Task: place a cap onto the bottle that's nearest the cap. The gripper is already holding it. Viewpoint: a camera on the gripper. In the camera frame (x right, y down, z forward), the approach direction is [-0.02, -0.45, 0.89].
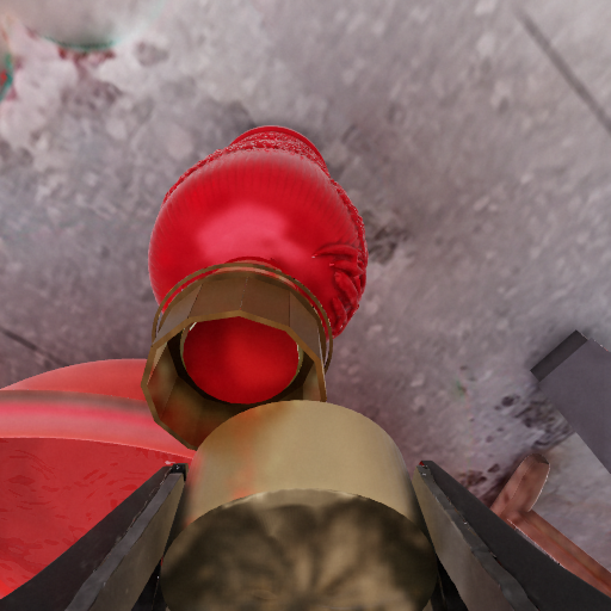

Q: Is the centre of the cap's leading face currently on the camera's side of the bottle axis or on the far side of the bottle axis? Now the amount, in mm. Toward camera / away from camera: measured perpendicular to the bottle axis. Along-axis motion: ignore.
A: Far side, 14.8 mm
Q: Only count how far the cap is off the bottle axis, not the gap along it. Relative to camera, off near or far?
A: Far
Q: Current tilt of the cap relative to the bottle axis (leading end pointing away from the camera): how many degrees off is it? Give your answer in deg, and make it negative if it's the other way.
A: 1
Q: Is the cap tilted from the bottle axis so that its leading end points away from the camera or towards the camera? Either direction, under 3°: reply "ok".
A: ok
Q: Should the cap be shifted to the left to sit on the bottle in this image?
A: Yes
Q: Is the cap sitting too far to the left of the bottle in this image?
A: No
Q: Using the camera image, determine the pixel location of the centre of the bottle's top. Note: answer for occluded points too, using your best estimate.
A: (235, 392)
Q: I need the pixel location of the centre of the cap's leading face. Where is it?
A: (298, 485)
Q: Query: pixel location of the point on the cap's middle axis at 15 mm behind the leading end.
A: (299, 549)
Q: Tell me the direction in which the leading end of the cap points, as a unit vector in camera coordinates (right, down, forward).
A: [-0.03, -0.44, 0.90]
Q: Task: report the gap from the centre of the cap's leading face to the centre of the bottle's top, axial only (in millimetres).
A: 12.2 mm
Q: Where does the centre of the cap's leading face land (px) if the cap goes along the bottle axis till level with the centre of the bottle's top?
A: (297, 445)
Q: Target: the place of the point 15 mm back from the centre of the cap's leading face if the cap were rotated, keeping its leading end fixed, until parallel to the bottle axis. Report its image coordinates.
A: (298, 550)
